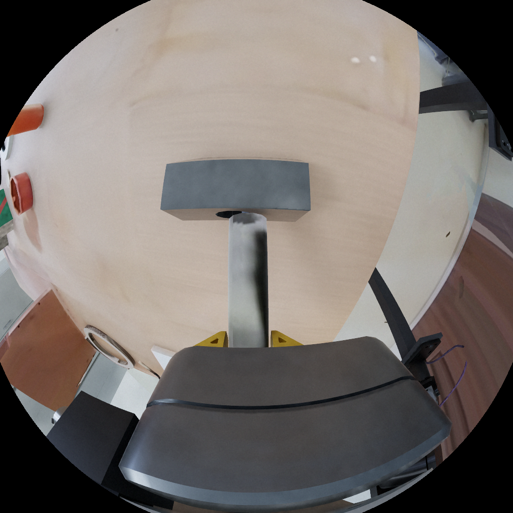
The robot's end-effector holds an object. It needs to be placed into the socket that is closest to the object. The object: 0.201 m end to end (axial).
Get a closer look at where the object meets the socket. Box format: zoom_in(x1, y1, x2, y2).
zoom_in(160, 140, 360, 340)
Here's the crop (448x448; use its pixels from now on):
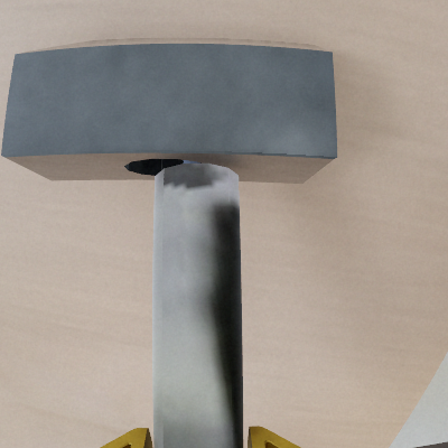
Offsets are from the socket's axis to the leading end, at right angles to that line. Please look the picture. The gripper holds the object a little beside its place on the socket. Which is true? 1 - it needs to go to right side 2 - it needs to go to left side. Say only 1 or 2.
2
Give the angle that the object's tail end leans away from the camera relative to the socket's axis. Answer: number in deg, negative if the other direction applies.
-11
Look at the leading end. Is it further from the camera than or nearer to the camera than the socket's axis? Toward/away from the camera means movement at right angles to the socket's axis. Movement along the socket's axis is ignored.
Nearer
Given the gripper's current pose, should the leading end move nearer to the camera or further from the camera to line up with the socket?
Further
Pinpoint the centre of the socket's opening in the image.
(168, 168)
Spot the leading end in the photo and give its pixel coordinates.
(197, 178)
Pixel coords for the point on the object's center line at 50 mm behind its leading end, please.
(194, 338)
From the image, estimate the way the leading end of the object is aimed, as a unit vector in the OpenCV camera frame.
[0.00, -0.98, 0.18]
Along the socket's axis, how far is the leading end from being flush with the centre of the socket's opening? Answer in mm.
4 mm
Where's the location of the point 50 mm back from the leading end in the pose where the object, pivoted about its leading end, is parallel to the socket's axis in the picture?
(193, 335)
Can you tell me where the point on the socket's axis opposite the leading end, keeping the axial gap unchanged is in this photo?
(167, 180)
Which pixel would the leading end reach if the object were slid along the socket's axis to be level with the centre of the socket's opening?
(197, 166)
